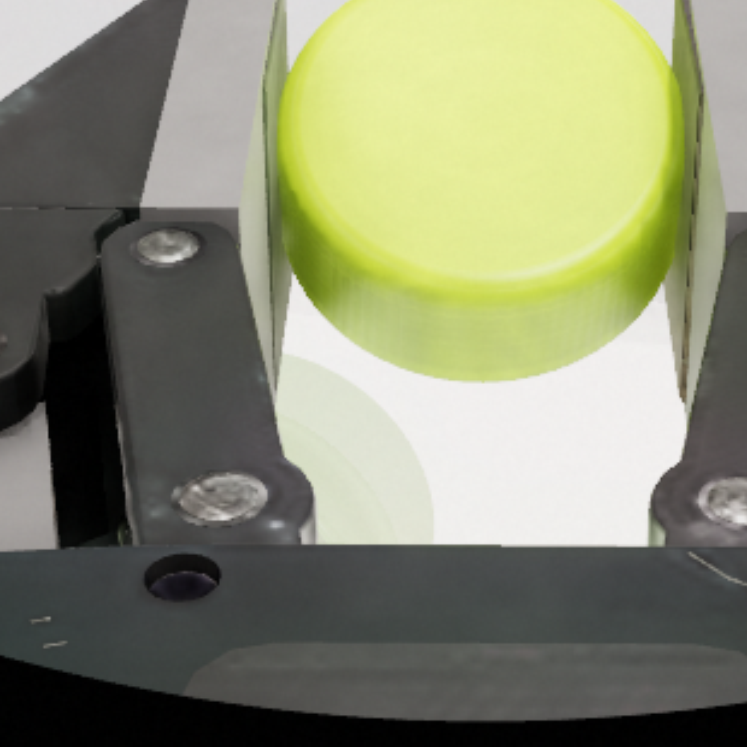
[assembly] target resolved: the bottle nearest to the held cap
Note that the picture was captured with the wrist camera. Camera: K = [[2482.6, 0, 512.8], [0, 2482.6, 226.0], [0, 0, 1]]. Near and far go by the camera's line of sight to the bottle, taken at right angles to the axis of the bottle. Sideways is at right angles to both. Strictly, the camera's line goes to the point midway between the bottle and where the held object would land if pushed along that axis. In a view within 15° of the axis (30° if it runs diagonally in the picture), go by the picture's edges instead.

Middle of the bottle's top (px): (281, 491)
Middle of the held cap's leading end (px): (480, 205)
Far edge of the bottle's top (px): (358, 384)
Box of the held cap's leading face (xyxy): [279, 41, 680, 383]
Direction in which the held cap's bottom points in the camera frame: [-0.02, 0.52, 0.86]
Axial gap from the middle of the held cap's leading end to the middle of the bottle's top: 21.4 mm
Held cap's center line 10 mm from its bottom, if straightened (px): (536, 126)
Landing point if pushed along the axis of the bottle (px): (373, 354)
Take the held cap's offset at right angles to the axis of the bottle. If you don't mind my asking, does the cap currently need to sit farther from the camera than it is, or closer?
closer
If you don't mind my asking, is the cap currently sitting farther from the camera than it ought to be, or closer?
farther
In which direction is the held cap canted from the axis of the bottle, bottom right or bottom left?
Right
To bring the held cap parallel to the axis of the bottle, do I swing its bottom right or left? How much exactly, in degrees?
Left, 17 degrees
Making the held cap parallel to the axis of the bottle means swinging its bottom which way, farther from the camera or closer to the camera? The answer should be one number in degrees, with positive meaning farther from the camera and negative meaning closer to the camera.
-17
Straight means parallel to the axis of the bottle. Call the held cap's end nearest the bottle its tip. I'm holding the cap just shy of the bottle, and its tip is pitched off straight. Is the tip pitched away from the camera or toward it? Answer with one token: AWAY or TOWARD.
AWAY
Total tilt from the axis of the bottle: 24 degrees
